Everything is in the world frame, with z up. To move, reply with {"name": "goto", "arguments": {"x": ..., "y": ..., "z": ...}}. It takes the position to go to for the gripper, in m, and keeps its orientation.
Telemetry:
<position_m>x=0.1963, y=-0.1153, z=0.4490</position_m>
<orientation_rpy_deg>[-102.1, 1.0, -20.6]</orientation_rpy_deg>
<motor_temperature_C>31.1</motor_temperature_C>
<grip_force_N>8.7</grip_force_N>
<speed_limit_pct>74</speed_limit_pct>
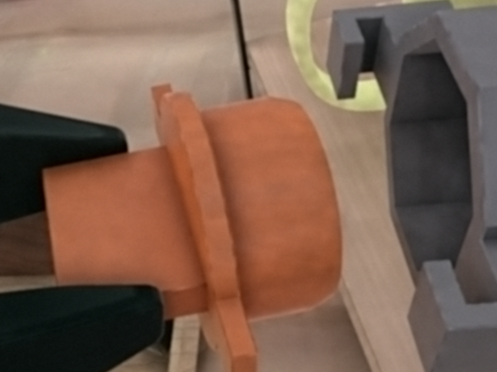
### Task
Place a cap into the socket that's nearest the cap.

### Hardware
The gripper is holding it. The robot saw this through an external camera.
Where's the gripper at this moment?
x=0.1963, y=-0.1153, z=0.4490
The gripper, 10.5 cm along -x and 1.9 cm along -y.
{"name": "goto", "arguments": {"x": 0.0913, "y": -0.1343, "z": 0.4490}}
